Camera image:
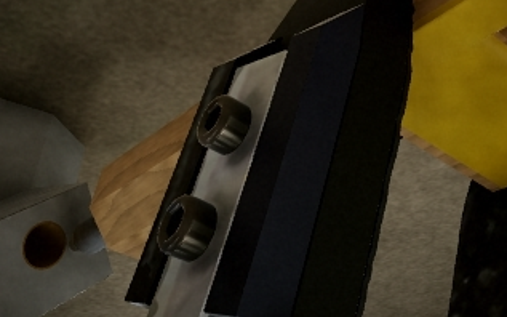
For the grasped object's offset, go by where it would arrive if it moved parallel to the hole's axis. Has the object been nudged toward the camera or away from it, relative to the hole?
Away from it

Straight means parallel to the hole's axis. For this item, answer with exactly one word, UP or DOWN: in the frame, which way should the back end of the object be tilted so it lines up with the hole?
DOWN

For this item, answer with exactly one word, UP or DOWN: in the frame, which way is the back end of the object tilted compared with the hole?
UP

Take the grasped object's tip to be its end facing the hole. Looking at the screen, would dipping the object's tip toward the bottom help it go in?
No

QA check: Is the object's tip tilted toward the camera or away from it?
The tip is tilted 6.7° away from the camera.

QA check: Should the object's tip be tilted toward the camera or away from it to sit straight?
The tip should be tilted 6.7° toward the camera.

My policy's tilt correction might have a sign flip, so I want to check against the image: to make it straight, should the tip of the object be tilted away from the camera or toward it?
The tip should be tilted toward the camera.
